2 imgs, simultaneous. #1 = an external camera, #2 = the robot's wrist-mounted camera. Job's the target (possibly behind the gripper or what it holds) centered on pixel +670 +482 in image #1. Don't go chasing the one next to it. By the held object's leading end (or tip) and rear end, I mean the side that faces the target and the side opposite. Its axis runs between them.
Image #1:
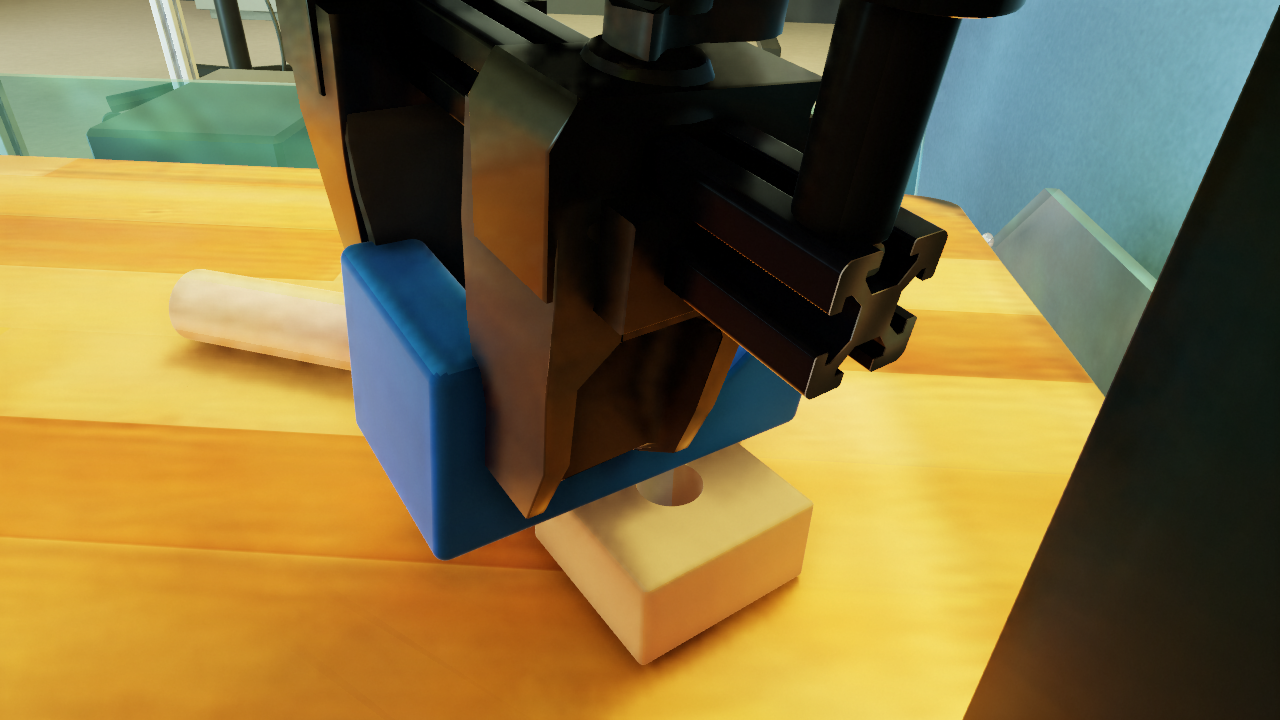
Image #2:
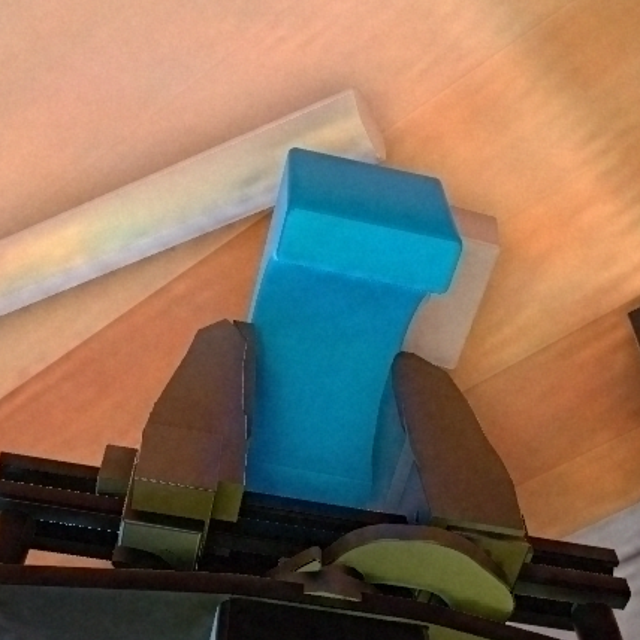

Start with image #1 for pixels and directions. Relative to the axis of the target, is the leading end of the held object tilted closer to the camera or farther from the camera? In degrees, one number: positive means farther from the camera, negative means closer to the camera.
4.1
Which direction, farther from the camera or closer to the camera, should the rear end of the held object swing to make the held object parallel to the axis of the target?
Farther
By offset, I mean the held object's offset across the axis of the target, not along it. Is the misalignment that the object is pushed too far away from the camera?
Yes
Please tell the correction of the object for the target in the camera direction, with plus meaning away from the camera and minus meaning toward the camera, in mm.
-9.3 mm
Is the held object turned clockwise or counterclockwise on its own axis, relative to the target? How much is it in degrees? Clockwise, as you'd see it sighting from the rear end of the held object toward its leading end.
0.8 deg clockwise
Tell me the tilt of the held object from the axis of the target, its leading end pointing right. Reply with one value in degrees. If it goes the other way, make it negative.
-6.0
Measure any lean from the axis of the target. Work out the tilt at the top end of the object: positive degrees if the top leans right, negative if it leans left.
+6.0°
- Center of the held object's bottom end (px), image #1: [587, 424]
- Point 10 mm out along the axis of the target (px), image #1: [673, 426]
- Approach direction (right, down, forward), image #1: [-0.02, 0.85, 0.53]
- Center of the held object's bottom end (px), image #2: [327, 300]
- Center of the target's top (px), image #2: [406, 292]
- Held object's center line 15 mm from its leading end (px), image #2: [329, 339]
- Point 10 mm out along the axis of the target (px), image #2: [404, 317]
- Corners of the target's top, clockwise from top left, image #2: [352, 207], [502, 244], [456, 371], [317, 336]
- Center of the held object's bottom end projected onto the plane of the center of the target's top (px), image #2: [328, 293]
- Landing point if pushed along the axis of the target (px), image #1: [588, 440]
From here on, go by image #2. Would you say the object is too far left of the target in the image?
Yes
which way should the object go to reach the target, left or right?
right
